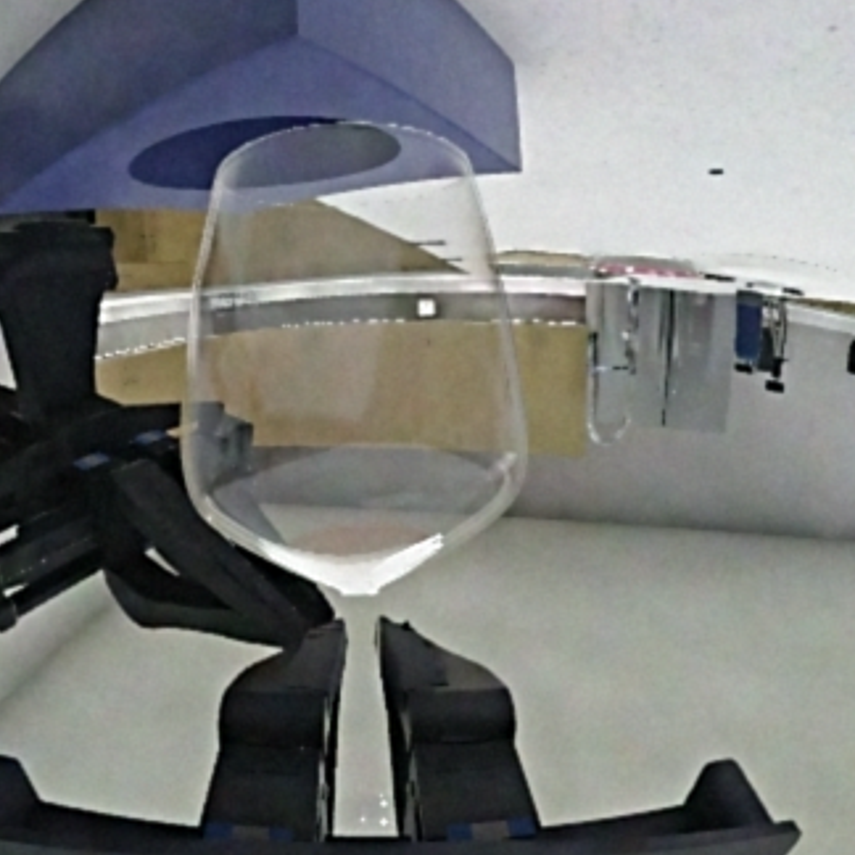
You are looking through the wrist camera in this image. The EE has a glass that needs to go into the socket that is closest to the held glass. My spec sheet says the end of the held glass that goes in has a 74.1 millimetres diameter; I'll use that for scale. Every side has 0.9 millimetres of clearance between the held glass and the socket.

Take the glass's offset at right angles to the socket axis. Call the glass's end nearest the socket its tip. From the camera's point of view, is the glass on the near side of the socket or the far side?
The near side.

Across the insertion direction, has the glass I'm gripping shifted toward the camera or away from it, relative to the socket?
It has shifted toward the camera.

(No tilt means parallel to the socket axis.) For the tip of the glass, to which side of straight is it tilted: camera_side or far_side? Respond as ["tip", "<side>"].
["tip", "far_side"]

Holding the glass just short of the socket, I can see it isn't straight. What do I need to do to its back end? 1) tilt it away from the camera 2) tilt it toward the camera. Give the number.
1

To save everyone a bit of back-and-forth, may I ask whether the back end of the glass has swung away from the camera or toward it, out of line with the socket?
Toward

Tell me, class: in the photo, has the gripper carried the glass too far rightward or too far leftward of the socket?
It has carried it too far rightward.
